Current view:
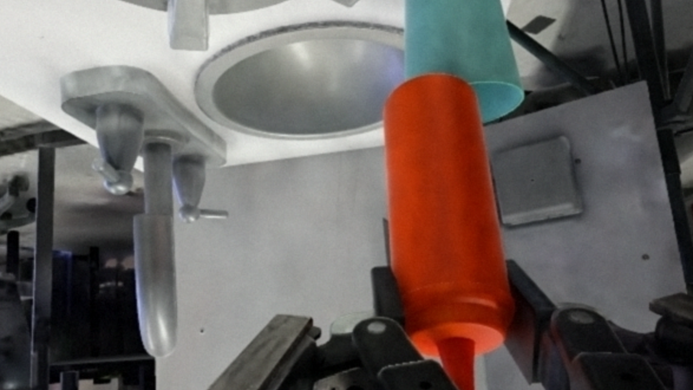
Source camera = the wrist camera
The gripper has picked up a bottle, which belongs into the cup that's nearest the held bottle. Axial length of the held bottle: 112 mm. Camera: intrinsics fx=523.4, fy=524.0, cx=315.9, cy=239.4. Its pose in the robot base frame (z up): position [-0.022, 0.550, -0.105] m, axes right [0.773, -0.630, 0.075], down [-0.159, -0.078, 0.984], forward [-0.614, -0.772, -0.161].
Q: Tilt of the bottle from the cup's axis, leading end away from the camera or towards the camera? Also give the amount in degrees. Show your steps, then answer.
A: If it were straight, the bottle would be seen about 68° from end-on
It's seen about 44° from end-on
Its rear end leans 68 - 44 = 24° towards the camera, so its leading end points away from the camera
So: 24 degrees away

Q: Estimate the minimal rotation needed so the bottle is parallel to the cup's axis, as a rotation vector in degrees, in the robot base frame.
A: [22, -10, 0]

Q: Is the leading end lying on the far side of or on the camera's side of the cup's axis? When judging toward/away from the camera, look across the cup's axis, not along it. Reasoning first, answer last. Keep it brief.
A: Leading end at (429, 108), cup at (463, 108)
Gap along the axis ≈ 8.3 mm
Pushed straight in, it lands at (427, 88)
Its miss has a component of 26.2 px towards the camera
Scale that way ≈ 0.98 px/mm
Offset = 26.2 / 0.98 = 26.7 mm
So: camera's side

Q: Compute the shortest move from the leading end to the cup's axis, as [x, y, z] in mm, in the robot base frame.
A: [1.5, -29.6, 0.0]

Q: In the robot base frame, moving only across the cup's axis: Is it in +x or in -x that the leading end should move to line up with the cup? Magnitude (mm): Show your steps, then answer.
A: Move right ≈ 12.8 mm, along [0.92, -0.39, 0.00]
Move away from the camera ≈ 26.7 mm, along [-0.39, -0.92, 0.00]
x: 12.8 × 0.92 + 26.7 × -0.39 = 1.4 mm
So: 1.4 mm +x

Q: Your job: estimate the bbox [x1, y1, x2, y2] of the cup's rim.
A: [407, 82, 521, 128]

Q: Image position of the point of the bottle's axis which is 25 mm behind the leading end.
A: (435, 159)

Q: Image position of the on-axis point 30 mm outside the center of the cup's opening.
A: (471, 176)
